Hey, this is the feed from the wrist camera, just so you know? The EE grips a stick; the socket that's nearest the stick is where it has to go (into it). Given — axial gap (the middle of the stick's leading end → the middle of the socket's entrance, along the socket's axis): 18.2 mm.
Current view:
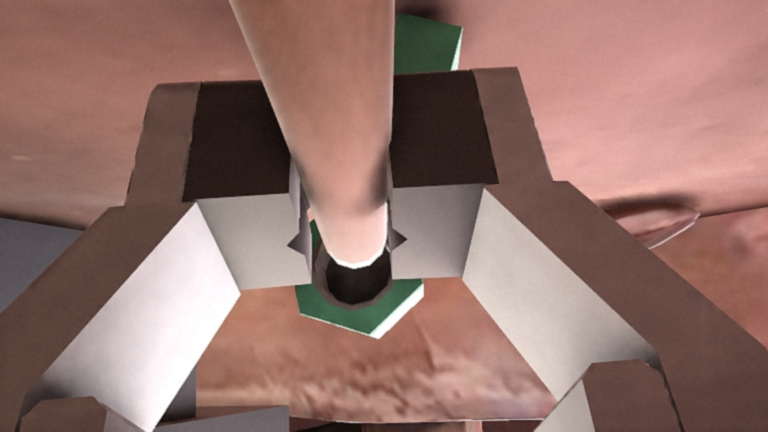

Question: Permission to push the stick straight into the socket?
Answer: No. Tilt the stick's rear end 5 degrees to the left and 5 degrees toward the top of the picture, pivoting on its leading end. Shift the stick 2 mm to the left and 2 mm toward the bottom of the picture. Then slide it straight in.
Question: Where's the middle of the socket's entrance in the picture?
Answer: (353,263)
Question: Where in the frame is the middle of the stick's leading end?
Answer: (355,236)
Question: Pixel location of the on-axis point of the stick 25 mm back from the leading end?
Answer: (350,216)
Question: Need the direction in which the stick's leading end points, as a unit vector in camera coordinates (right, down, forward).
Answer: [-0.02, 0.15, 0.99]
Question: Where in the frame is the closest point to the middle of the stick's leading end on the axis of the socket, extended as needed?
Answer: (342,248)
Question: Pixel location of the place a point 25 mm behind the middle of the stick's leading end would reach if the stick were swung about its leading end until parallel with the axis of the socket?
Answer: (335,202)
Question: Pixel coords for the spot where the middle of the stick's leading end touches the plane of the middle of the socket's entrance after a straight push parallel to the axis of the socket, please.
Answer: (365,252)
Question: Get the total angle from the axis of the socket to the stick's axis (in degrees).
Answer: 7
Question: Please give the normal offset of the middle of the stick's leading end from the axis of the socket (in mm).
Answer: 3
